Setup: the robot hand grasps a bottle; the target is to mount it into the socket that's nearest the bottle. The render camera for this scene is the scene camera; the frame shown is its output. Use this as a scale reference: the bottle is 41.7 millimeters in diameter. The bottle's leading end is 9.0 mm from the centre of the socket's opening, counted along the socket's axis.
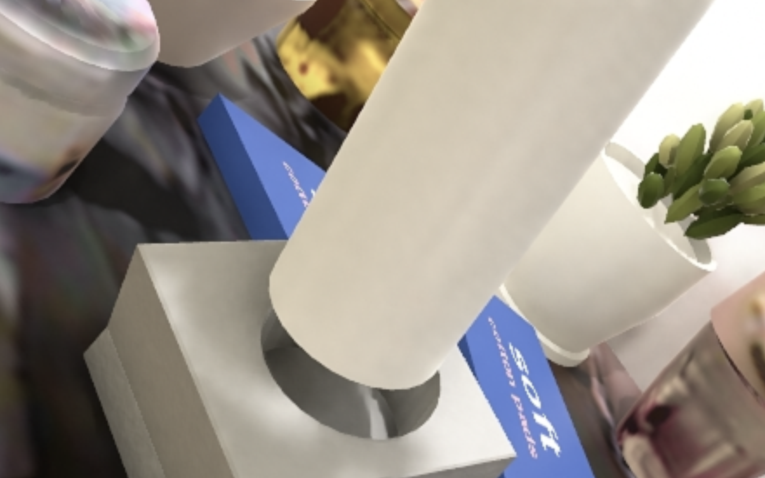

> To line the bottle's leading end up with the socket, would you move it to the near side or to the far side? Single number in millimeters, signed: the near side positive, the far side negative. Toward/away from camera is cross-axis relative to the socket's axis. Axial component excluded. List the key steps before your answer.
Leading end at (358, 315), socket at (353, 358)
Gap along the axis ≈ 9.0 mm
Pushed straight in, it lands at (343, 340)
Its miss has a component of 9.5 px to the far side
Scale that way ≈ 3.12 px/mm
Offset = 9.5 / 3.12 = 3.0 mm
=> 3.0
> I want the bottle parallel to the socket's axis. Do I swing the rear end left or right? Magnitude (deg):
1° left
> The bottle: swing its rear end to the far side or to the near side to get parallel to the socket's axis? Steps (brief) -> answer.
Leading end at (358, 315)
50 mm back along its center line: (473, 139)
If it were straight, that would be at (460, 148)
The difference has a component of 15.9 px to the far side
At about 2.88 px/mm, that's 15.9 / 2.88 = 5.5 mm
Its rear end leans asin(5.5 / 50) = 6° that way, so its leading end points to the near side
=> Near side
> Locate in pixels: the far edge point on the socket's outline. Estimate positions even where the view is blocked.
(387, 303)
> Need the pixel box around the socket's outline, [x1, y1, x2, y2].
[260, 284, 440, 439]
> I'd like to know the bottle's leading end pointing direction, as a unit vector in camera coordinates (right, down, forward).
[-0.49, 0.62, 0.61]
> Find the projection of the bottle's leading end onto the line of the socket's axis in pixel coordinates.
(369, 333)
